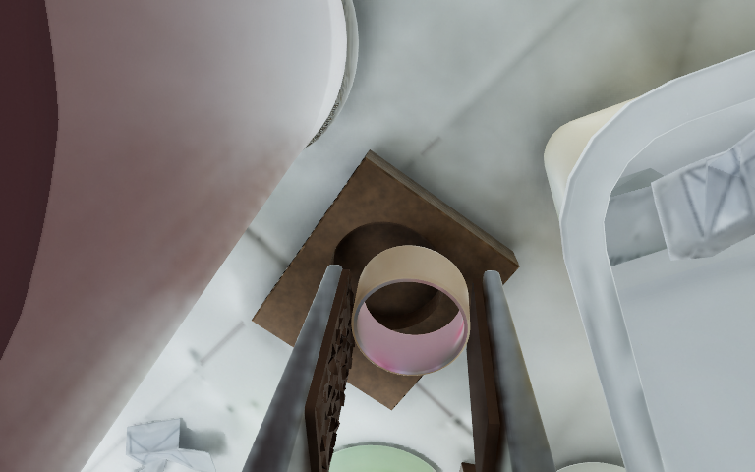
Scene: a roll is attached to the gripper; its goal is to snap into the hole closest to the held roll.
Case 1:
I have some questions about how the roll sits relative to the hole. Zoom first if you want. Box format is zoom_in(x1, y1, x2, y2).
zoom_in(270, 170, 540, 440)
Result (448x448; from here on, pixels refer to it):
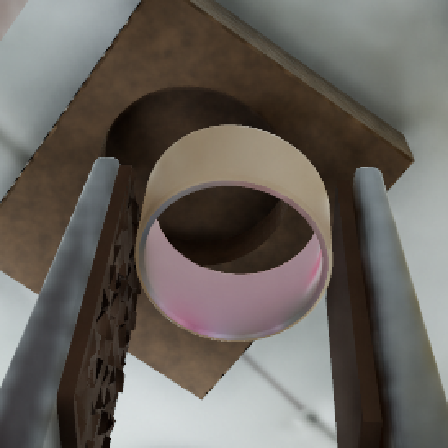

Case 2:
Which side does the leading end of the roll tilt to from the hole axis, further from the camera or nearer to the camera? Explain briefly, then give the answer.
Leading end at (237, 205)
10 mm back along its center line: (235, 238)
If it were straight, that would be at (235, 232)
The difference has a component of 6.5 px further from the camera
At about 5.53 px/mm, that's 6.5 / 5.53 = 1.2 mm
Its tail end leans asin(1.2 / 10) = 7° that way, so its leading end points nearer to the camera
So: nearer

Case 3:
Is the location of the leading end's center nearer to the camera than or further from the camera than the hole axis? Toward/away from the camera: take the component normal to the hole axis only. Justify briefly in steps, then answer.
Leading end at (237, 205), hole at (193, 178)
Gap along the axis ≈ 14.1 mm
Pushed straight in, it lands at (238, 172)
Its miss has a component of 11.1 px nearer to the camera
Scale that way ≈ 4.88 px/mm
Offset = 11.1 / 4.88 = 2.3 mm
So: nearer
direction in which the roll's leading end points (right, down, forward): [0.09, -0.44, 0.89]
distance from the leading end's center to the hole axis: 8.6 mm
